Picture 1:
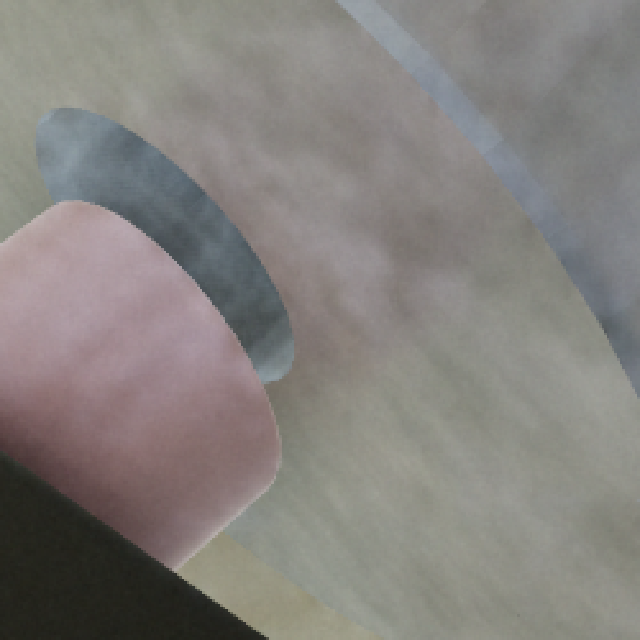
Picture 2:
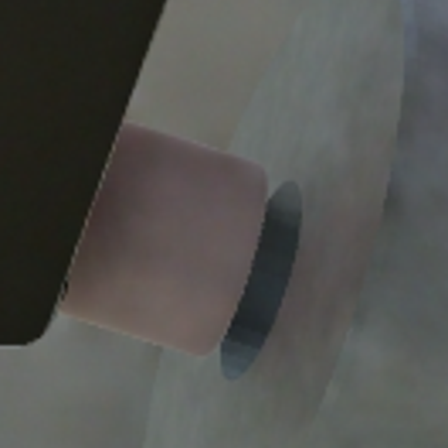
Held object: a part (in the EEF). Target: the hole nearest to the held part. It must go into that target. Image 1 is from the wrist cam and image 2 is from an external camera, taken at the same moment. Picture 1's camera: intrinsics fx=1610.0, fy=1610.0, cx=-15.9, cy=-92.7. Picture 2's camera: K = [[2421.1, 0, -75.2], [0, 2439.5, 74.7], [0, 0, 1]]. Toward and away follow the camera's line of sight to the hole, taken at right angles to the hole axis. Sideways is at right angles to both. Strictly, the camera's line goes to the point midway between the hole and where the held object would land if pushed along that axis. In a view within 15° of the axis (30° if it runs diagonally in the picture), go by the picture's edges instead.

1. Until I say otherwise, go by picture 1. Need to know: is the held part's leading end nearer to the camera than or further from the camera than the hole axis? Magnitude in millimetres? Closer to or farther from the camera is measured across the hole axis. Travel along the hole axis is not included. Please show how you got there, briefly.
Picture 1: leading end at (164, 337), hole at (157, 245)
Picture 2: leading end at (237, 262), hole at (260, 280)
Let g be the gap along the axis, d the offset away from picture 1's camera, and s the offset downward in picture 1
s ≈ 2.7 mm
In picture 1 it looks 2.2 mm out along the axis: 0.93 g + 0.38 d - 0.01 s = 2.2
In picture 2 it looks -0.6 mm across the axis (down is positive): 0.99 d - 0.17 s = -0.6
Solving: g = 2.5 mm, d = -0.1 mm
Final answer: 0.1 mm nearer
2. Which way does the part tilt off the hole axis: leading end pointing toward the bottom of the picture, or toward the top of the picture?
down
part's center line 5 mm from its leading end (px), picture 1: (68, 414)
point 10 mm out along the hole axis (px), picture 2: (119, 233)
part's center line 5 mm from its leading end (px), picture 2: (164, 239)
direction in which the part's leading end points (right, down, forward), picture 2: [0.95, 0.30, 0.01]
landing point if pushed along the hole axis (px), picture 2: (272, 274)
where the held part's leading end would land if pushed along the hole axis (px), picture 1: (206, 295)
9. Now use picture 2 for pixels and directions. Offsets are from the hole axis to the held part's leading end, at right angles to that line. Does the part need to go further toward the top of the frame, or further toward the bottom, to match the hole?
Further toward the bottom
